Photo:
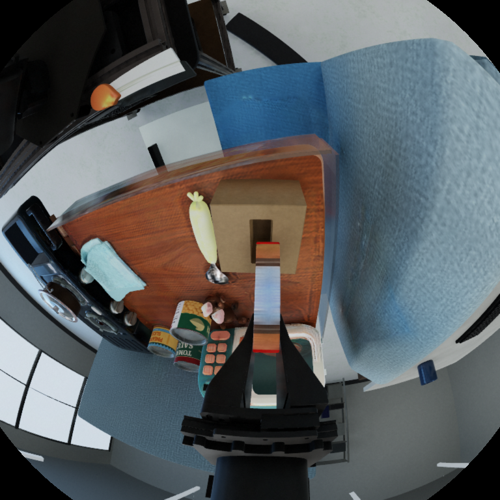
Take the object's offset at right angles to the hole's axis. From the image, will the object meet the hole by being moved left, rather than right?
Yes
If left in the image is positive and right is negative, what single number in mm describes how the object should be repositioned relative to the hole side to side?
+5.9 mm
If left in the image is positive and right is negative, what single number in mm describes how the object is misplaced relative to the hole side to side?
-5.9 mm
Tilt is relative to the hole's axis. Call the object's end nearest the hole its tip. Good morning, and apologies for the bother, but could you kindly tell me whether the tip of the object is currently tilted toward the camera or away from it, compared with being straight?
Toward
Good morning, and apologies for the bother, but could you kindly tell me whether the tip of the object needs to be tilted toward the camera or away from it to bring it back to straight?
Away
